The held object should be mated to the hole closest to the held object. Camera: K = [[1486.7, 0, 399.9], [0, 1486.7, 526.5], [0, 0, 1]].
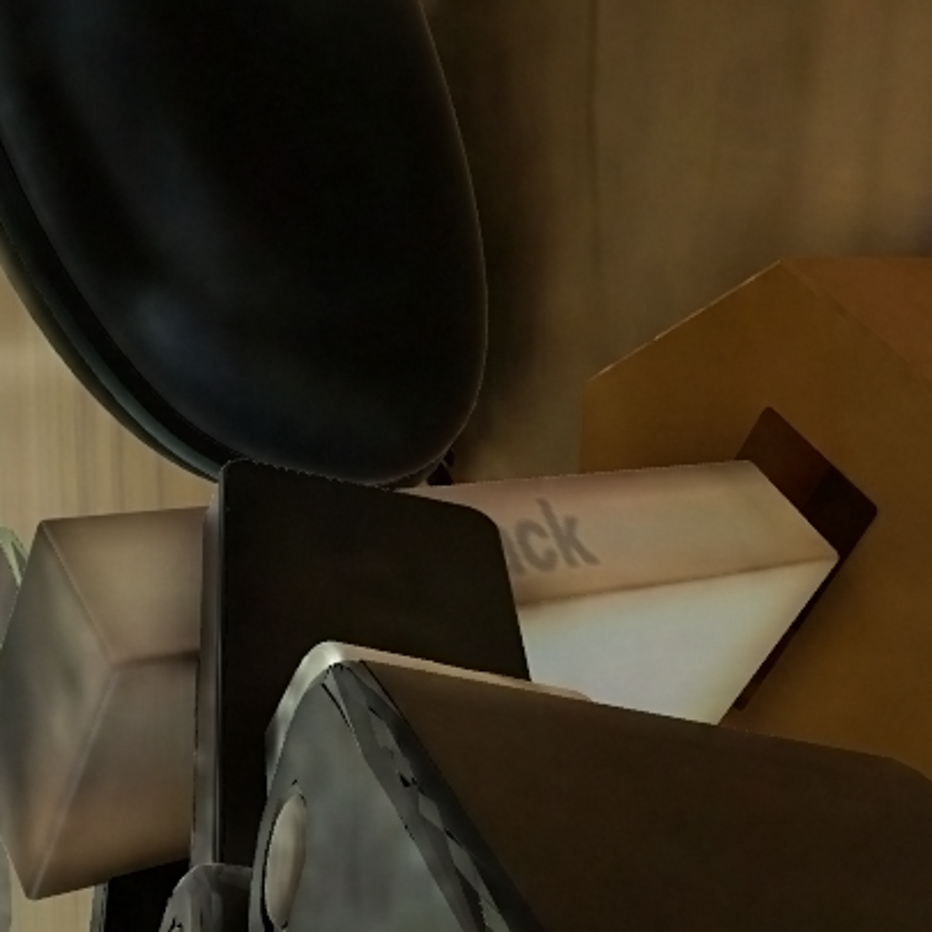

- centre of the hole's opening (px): (753, 562)
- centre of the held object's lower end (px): (730, 600)
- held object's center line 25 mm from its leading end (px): (549, 630)
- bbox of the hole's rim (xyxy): [646, 403, 880, 713]
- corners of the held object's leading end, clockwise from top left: (750, 457), (844, 556), (710, 736), (632, 638)
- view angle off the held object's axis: 41 deg
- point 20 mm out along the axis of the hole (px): (613, 588)
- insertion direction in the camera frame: [0.80, -0.11, 0.59]
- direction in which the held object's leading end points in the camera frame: [0.80, -0.08, 0.60]
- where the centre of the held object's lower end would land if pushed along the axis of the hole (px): (743, 597)
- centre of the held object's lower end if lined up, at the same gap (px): (740, 564)
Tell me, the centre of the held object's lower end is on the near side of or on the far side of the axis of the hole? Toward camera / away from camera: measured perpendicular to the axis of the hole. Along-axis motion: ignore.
far side
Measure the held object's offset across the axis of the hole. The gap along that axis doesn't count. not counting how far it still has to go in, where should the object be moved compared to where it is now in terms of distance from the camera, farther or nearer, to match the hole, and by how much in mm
nearer, 2 mm
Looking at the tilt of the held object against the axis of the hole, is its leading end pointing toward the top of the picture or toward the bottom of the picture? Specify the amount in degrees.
1 deg down
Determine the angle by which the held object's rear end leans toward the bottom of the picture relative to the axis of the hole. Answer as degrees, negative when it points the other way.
-1
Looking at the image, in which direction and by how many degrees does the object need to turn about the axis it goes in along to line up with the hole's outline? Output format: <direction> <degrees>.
counterclockwise 2
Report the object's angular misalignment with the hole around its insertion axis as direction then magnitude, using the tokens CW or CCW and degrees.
CW 2
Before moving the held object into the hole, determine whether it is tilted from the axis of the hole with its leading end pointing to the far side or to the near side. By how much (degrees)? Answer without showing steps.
0 deg
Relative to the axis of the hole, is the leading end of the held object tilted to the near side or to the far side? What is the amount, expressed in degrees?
0 deg
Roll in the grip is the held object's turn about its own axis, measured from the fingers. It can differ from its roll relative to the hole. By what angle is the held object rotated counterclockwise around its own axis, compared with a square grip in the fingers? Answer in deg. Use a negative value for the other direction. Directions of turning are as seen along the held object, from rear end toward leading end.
0
